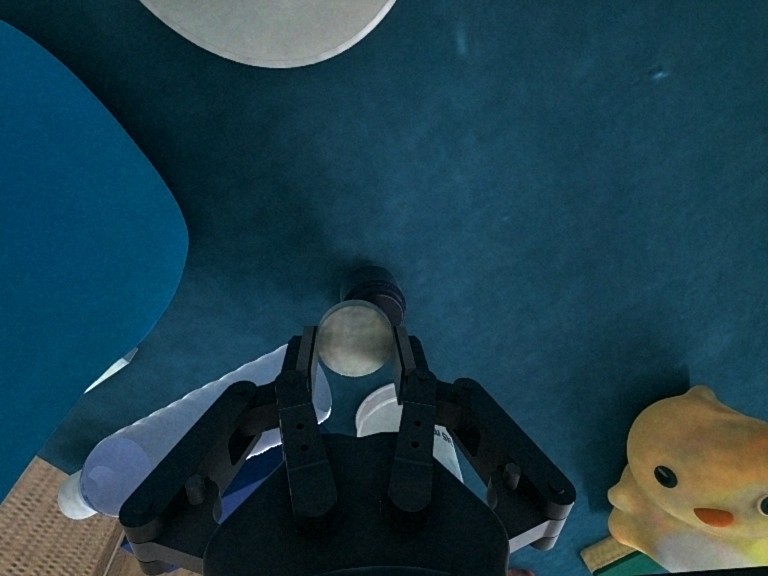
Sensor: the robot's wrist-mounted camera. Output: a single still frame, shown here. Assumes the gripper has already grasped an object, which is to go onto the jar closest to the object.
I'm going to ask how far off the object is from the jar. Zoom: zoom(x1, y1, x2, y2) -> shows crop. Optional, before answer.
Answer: zoom(290, 210, 490, 410)
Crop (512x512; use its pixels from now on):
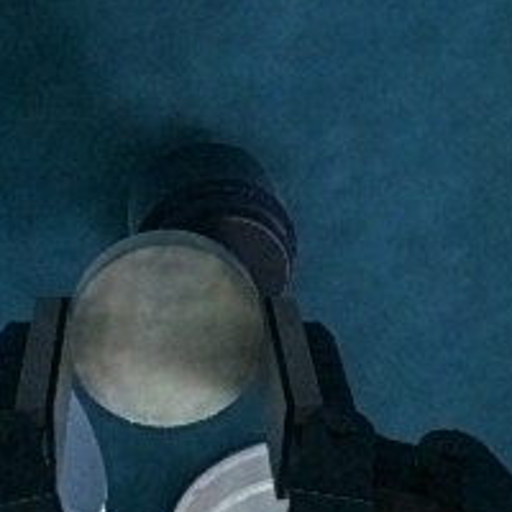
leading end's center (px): (166, 318)
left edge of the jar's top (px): (149, 294)
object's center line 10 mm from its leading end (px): (167, 338)
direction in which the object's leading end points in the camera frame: [-0.09, -0.27, 0.96]
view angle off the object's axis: 23 deg
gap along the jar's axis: 18.8 mm
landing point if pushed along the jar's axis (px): (158, 271)

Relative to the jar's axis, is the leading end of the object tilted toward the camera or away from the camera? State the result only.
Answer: away

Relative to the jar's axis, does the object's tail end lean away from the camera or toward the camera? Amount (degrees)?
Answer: 12 deg toward

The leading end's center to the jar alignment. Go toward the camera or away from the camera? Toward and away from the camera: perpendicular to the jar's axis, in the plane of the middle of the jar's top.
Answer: away

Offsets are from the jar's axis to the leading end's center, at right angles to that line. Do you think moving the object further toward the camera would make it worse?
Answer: Yes
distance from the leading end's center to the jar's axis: 15.1 mm
